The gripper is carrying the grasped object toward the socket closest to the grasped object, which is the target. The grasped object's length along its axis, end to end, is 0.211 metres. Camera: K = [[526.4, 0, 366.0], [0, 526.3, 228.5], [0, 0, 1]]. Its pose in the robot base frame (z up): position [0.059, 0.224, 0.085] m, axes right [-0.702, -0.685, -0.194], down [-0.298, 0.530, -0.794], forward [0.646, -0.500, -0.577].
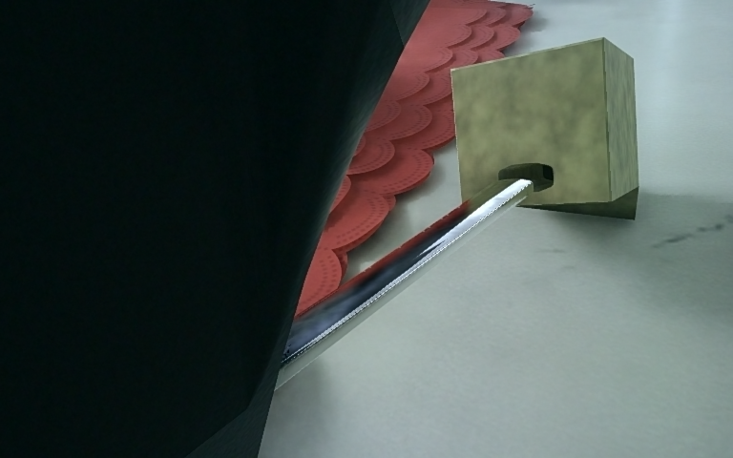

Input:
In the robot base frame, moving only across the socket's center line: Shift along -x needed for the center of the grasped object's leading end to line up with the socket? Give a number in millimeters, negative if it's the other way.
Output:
1

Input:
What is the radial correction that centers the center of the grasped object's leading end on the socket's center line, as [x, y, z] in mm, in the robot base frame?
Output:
[-0.8, -0.9, 1.4]

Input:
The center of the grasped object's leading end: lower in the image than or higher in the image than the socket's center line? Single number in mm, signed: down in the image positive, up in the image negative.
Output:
1

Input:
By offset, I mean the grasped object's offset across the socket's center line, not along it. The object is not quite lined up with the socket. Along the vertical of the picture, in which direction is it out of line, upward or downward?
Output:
Downward

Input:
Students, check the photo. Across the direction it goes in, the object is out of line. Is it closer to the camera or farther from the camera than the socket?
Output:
Farther

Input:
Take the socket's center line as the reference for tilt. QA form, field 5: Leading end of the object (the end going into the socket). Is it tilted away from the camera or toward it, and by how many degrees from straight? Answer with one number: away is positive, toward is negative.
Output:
-7°

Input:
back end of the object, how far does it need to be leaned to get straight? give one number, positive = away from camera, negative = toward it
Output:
-7°

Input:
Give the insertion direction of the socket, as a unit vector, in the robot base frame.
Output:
[0.17, -0.87, -0.46]

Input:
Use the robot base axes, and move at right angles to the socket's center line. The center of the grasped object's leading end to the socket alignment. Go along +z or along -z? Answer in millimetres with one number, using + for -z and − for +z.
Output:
-1

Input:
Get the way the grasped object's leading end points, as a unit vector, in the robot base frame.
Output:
[0.15, -0.95, -0.26]

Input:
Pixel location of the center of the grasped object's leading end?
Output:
x=515, y=184

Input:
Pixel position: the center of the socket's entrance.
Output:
x=525, y=178

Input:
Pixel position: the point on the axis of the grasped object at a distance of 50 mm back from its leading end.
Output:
x=405, y=262

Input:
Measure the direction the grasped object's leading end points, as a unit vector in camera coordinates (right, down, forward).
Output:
[0.60, -0.34, 0.72]

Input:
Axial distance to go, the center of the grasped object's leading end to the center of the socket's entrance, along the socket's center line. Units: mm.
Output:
4 mm

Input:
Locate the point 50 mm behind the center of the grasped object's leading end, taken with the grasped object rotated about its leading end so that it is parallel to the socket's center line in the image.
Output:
x=418, y=208

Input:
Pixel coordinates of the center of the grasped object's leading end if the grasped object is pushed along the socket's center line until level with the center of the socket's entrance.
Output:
x=520, y=183
